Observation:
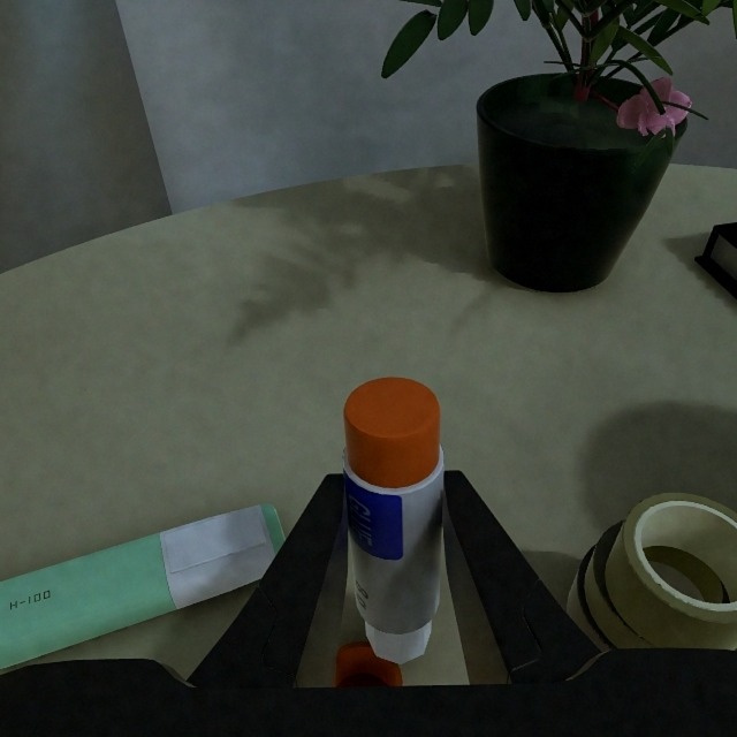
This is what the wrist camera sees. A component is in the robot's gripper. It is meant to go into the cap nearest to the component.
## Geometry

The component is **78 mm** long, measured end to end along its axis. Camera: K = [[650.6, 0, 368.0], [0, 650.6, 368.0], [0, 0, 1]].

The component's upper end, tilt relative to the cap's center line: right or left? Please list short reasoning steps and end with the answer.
Lower end at [398, 633]
50 mm back along its center line: [394, 504]
If it were straight, that would be at [402, 523]
The difference has a component of 7.7 px left
At about 4.74 px/mm, that's 7.7 / 4.74 = 1.6 mm
Its upper end leans asin(1.6 / 50) = 2° that way, so its lower end points right
=> left

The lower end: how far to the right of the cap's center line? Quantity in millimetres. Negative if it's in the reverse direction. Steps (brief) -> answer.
Lower end at [398, 633], cap at [360, 682]
Gap along the axis ≈ 5.8 mm
Pushed straight in, it lands at [398, 643]
Its miss has a component of 37.5 px right
Scale that way ≈ 3.84 px/mm
Offset = 37.5 / 3.84 = 9.8 mm
=> 9.8

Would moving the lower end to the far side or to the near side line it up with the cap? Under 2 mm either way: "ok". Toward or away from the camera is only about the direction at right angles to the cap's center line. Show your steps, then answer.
Lower end at [398, 633], cap at [360, 682]
Gap along the axis ≈ 5.8 mm
Pushed straight in, it lands at [398, 643]
Its miss has a component of 39.4 px to the far side
Scale that way ≈ 3.88 px/mm
Offset = 39.4 / 3.88 = 10.2 mm
=> near side

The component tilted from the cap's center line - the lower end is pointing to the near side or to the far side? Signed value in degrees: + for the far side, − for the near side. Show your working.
Lower end at [398, 633]
50 mm back along its center line: [394, 504]
If it were straight, that would be at [402, 523]
The difference has a component of 19.9 px to the far side
At about 4.0 px/mm, that's 19.9 / 4.0 = 5.0 mm
Its upper end leans asin(5.0 / 50) = 6° that way, so its lower end points to the near side
=> -6
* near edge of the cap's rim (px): [360, 721]
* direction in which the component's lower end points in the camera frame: [0.04, 0.80, 0.60]
